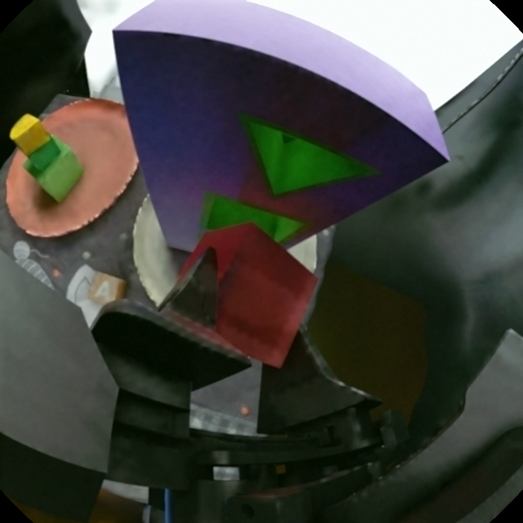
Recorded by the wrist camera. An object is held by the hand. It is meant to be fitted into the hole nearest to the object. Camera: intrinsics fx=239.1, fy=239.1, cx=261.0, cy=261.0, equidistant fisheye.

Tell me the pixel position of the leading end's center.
(258, 253)
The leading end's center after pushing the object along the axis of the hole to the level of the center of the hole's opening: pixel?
(264, 220)
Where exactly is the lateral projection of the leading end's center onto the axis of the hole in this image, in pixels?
(242, 256)
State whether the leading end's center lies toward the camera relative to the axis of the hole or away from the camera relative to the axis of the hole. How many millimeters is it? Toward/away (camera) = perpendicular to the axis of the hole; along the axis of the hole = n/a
12.6 mm toward
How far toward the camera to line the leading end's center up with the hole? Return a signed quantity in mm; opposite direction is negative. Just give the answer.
-12.6
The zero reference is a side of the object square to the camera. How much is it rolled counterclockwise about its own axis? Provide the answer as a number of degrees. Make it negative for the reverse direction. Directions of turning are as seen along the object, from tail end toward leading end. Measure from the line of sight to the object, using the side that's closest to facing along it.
-31
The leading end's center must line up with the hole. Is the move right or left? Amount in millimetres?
8.3 mm left
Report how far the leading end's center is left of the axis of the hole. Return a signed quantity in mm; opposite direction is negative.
-8.3
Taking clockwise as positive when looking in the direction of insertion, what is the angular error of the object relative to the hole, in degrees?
22°
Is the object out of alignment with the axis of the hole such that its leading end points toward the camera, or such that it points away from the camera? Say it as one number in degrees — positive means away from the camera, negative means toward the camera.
4
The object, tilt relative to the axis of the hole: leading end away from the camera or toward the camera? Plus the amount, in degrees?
4° away
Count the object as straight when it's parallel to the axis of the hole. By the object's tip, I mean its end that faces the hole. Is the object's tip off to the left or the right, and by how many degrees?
The right, 15°
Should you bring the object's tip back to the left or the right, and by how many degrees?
The left, 15°
